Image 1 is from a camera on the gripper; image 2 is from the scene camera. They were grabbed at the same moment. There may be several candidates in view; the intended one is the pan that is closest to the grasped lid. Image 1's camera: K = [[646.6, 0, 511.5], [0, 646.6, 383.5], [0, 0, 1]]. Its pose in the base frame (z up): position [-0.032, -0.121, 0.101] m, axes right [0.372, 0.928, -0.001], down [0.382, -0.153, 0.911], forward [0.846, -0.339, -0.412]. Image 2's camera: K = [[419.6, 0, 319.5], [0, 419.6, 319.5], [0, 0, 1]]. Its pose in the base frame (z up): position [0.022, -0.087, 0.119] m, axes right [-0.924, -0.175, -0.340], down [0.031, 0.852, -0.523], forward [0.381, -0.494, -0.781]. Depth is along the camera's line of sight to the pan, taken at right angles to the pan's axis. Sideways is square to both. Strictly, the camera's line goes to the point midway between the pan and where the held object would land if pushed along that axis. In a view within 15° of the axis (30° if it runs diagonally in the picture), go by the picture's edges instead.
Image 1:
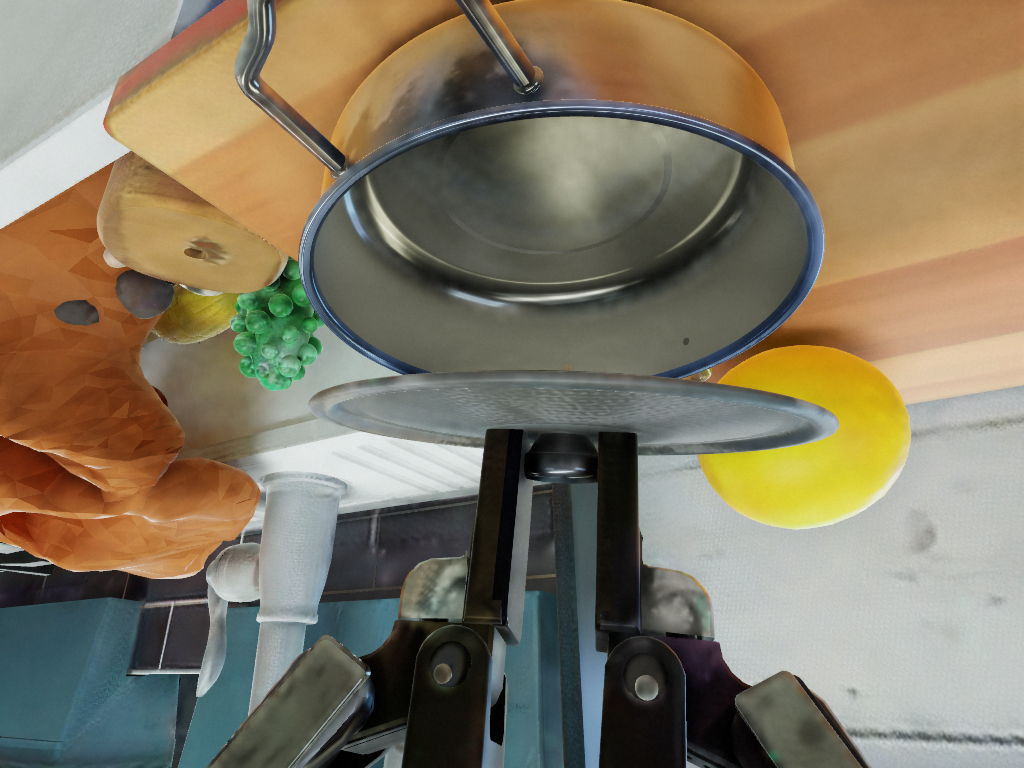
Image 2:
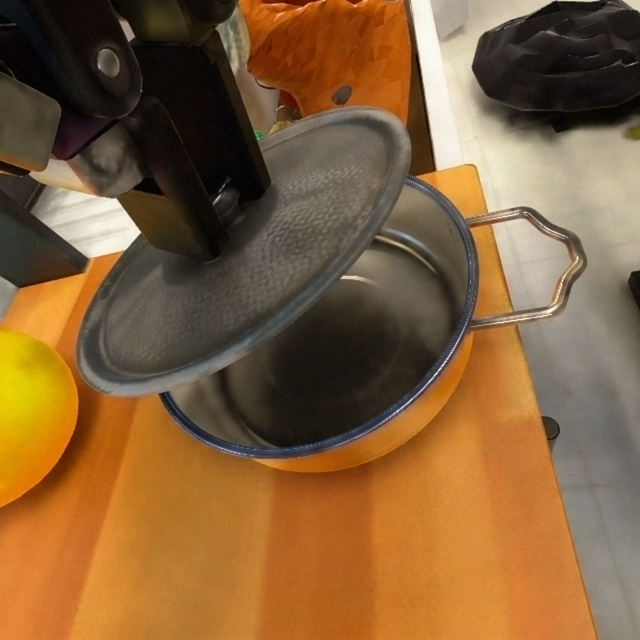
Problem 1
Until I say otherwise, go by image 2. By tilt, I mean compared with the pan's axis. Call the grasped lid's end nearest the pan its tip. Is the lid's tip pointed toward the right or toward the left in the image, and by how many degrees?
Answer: Toward the right, 4°
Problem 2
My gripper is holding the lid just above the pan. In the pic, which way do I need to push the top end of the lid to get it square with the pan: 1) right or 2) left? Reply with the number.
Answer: 1
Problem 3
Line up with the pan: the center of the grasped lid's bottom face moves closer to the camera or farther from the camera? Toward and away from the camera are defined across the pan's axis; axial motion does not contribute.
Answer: closer
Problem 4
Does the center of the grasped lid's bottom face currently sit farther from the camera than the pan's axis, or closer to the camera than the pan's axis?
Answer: farther
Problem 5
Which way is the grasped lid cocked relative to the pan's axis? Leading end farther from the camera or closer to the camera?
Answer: closer
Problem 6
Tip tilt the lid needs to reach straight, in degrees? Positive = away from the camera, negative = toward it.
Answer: +13°
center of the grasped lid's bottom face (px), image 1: x=564, y=418
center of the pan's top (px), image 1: x=555, y=304
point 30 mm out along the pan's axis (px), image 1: x=560, y=446
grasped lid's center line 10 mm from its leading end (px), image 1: x=563, y=467
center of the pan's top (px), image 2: x=295, y=283
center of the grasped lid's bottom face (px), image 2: x=231, y=233
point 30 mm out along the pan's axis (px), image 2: x=245, y=206
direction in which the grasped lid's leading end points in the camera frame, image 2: [0.49, 0.61, 0.62]
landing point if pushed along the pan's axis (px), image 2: x=266, y=279
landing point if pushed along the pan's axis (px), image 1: x=561, y=329
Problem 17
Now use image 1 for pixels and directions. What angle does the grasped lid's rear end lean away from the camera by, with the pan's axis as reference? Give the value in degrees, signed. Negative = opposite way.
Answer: 13
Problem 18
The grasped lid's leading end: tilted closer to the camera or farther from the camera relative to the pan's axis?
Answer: closer
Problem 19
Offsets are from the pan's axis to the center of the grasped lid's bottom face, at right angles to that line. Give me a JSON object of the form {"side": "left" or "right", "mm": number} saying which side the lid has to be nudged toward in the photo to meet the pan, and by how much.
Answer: {"side": "left", "mm": 1.1}
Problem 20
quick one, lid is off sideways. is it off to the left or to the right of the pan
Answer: to the right
